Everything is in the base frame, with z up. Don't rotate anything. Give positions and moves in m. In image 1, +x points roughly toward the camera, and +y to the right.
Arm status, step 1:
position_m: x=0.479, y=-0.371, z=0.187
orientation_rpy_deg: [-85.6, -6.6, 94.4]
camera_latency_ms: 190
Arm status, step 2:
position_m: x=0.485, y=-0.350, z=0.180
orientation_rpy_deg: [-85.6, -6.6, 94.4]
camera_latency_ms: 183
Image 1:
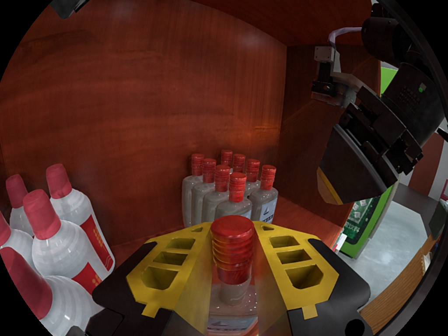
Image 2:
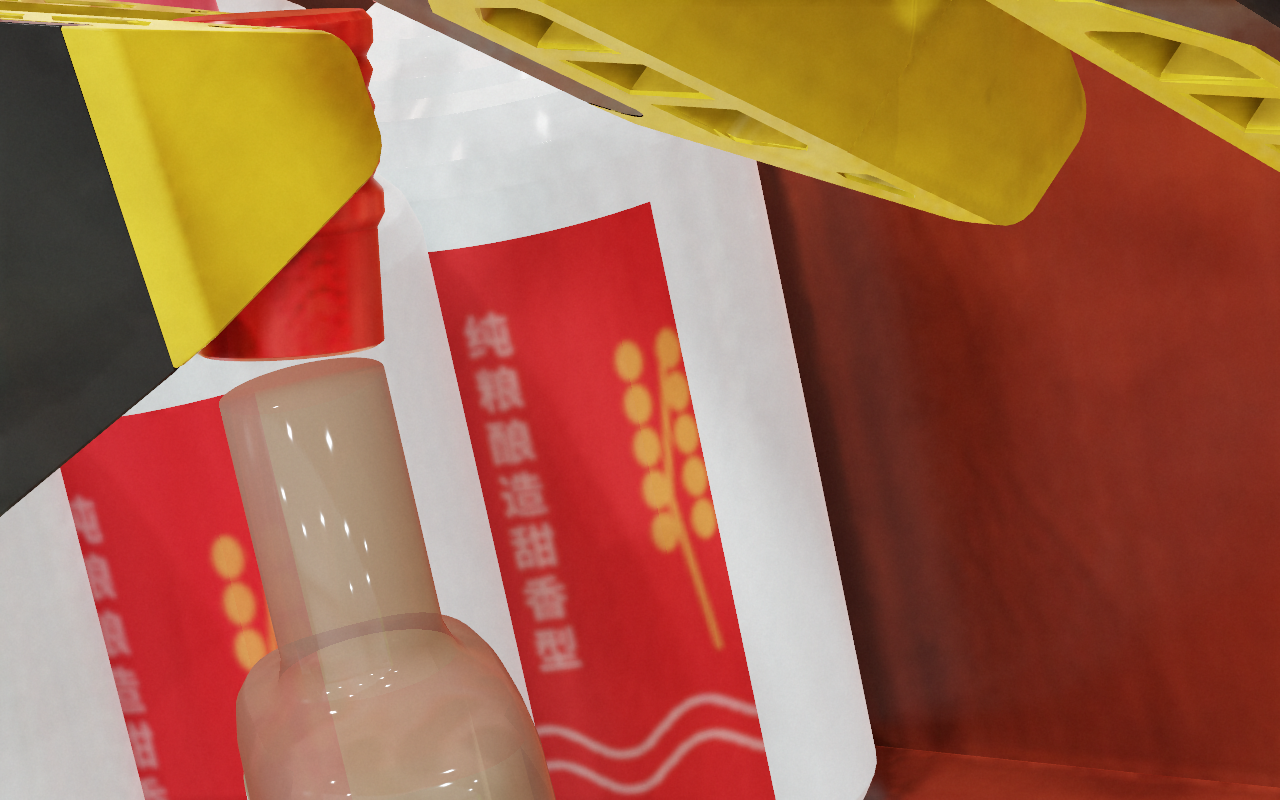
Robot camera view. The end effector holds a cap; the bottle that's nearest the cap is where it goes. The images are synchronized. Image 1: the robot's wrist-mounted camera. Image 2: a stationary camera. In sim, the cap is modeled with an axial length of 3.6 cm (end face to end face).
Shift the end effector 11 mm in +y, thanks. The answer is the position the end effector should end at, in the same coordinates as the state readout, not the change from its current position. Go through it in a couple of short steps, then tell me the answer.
Now at x=0.485, y=-0.350, z=0.180
Move by x=0.000, y=0.011, z=0.000
x: 0.485 + 0.000 = 0.485
y: -0.350 + 0.011 = -0.339
z: 0.180 + 0.000 = 0.180
So: x=0.485, y=-0.339, z=0.180

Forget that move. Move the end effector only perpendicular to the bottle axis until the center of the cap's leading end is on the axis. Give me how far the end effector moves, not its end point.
x=0.000, y=0.002, z=0.000

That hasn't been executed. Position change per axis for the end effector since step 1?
x=0.006, y=0.021, z=-0.007
